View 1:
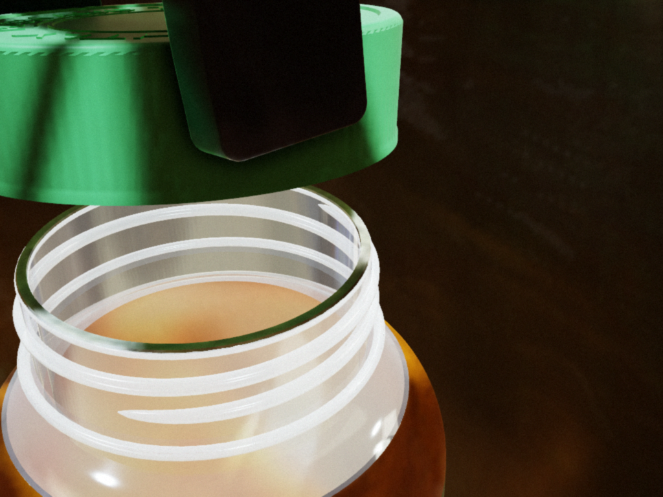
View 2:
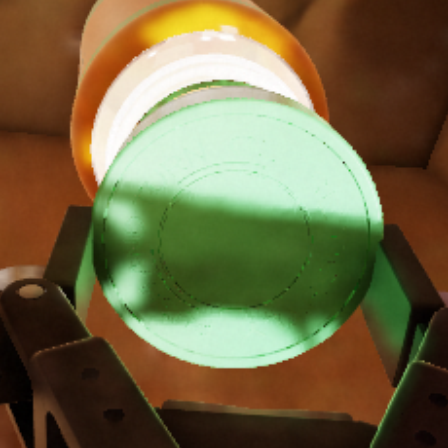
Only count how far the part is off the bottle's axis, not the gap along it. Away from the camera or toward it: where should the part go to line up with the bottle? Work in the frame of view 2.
Toward it
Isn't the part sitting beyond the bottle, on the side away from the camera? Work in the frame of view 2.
Yes
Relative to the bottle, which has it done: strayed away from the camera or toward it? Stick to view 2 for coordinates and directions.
away
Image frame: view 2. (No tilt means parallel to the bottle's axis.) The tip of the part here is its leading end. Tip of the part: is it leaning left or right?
Right.
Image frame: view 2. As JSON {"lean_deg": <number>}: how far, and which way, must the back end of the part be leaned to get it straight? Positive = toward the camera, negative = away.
{"lean_deg": -7.4}
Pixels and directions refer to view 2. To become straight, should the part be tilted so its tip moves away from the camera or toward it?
It should be tilted so its tip moves toward the camera.
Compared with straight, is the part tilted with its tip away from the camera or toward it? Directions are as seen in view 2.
It's tilted with its tip away from the camera.
